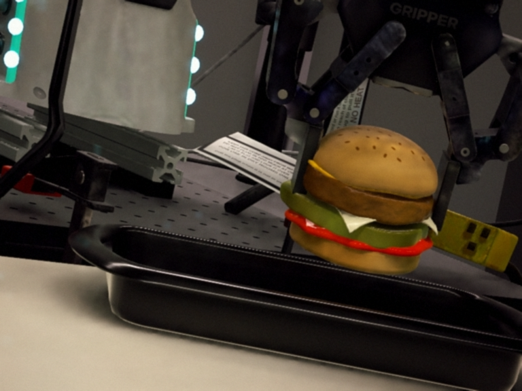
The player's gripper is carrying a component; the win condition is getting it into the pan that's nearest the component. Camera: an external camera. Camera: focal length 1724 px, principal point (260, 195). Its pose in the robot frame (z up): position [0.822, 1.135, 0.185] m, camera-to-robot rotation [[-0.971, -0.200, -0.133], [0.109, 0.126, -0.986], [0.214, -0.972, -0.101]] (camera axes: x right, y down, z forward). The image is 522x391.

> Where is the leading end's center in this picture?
(352, 250)

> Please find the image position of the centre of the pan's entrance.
(314, 280)

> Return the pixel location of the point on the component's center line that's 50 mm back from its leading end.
(377, 160)

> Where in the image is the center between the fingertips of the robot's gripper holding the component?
(361, 218)

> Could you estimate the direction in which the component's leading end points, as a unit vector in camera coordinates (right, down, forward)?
[-0.24, 0.93, 0.28]

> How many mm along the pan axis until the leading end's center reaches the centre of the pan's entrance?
20.6 mm

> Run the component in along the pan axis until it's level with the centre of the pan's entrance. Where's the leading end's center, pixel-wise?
(343, 288)

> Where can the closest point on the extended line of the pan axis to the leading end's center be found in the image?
(323, 241)

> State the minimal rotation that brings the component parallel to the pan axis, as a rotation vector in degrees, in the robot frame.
[11, 1, 0]

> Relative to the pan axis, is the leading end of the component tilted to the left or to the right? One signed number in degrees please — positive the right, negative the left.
-3

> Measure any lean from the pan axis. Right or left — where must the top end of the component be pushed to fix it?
It must be pushed to the left.

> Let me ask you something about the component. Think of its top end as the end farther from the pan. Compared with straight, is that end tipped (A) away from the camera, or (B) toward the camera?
B

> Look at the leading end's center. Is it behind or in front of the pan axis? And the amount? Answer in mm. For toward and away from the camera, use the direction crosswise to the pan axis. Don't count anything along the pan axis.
Hard to tell from this view: somewhere between 14.0 mm in front and 2.0 mm behind. I'd look again from closer, or from another side.

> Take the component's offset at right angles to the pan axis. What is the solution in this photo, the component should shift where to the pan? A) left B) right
A

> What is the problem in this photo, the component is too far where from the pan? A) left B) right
B

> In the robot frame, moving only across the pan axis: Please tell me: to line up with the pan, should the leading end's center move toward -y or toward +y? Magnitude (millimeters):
Can't tell exactly from this view: somewhere between 13.0 mm -y and 3.0 mm -y. I'd look again from closer, or from another side.
